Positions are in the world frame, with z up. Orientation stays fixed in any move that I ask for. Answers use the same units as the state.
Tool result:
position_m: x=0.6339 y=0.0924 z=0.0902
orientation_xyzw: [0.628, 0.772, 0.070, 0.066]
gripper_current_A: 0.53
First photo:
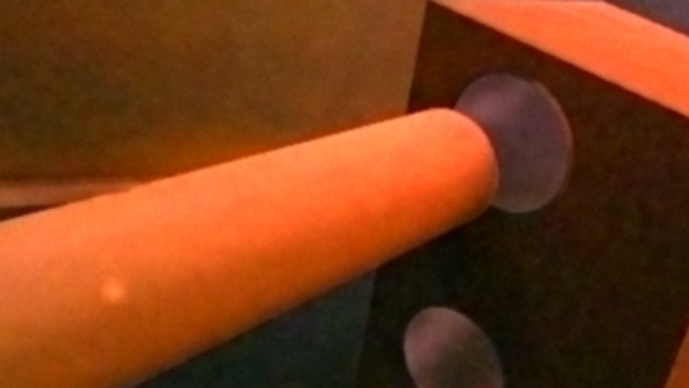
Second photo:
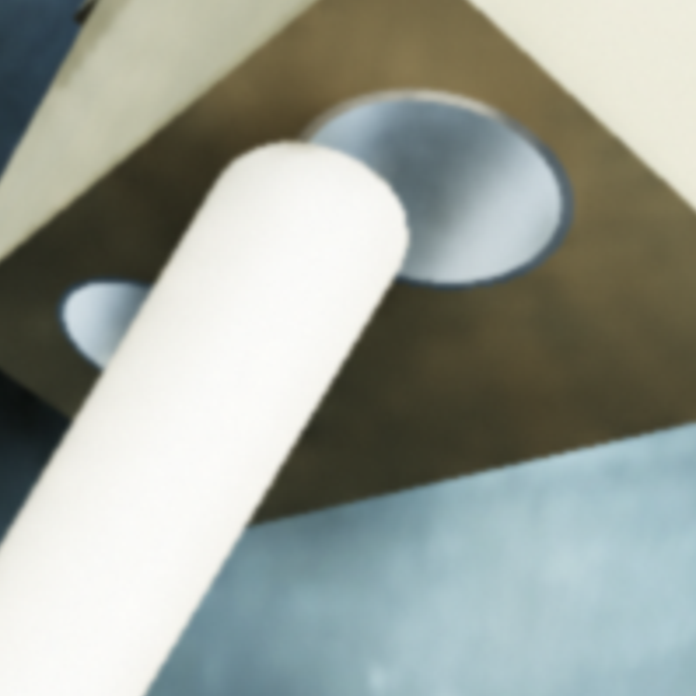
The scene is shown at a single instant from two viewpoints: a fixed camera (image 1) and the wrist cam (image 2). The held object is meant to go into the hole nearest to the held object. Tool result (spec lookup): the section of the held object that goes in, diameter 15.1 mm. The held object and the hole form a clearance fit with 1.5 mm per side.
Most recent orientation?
[0.628, 0.772, 0.070, 0.066]

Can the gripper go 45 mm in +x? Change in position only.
x=0.0450 y=0.0000 z=0.0000
